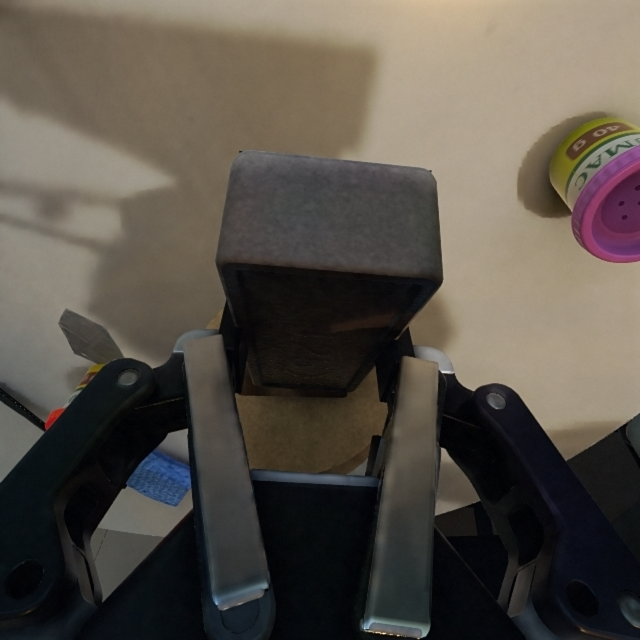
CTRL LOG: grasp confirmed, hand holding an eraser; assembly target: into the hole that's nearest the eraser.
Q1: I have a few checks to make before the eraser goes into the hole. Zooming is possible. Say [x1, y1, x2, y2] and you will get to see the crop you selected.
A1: [100, 100, 480, 480]
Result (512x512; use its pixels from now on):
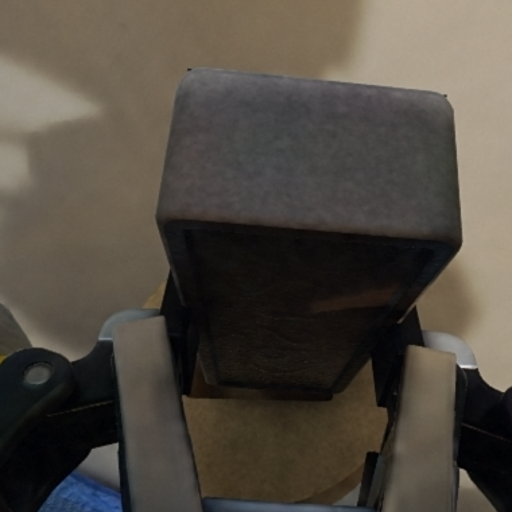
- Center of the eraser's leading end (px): [277, 352]
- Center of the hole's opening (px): [261, 355]
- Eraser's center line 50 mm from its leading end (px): [286, 306]
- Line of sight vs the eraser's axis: 16 degrees
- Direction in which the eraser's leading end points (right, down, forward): [-0.09, 0.36, 0.93]
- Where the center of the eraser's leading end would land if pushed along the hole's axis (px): [278, 357]
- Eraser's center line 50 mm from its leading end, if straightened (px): [261, 287]
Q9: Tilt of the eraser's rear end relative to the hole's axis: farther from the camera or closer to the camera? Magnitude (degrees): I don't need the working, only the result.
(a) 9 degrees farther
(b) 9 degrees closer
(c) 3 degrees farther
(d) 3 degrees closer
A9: b
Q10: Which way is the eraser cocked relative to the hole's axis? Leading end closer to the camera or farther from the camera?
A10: Farther
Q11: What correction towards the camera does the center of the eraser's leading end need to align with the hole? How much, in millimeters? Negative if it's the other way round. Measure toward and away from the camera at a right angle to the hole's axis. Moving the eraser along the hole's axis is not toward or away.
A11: -3
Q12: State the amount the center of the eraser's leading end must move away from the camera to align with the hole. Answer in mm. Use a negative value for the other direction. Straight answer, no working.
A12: 3
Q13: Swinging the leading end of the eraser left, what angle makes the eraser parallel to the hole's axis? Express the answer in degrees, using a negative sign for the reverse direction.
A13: -6
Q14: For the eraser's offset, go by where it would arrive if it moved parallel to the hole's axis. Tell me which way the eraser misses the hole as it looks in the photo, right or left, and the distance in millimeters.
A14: Right, 6 millimeters
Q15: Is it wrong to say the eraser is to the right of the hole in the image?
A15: No
